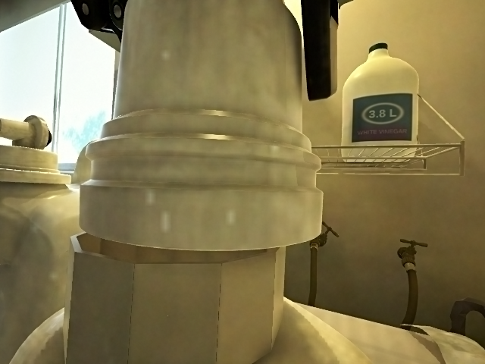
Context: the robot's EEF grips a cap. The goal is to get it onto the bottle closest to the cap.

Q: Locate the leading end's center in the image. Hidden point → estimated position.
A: [207, 223]
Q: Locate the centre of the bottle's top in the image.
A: [189, 232]
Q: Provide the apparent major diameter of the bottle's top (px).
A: 212
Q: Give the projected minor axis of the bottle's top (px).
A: 43
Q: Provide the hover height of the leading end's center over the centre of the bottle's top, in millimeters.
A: 3.1
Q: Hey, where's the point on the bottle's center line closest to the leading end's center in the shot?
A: [189, 223]
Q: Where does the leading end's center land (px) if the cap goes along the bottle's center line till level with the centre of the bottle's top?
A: [207, 231]
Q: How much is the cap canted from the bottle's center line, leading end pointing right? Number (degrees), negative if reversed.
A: 0
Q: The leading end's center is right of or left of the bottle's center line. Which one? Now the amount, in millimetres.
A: 6.1 mm right
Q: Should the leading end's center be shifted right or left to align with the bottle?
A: left
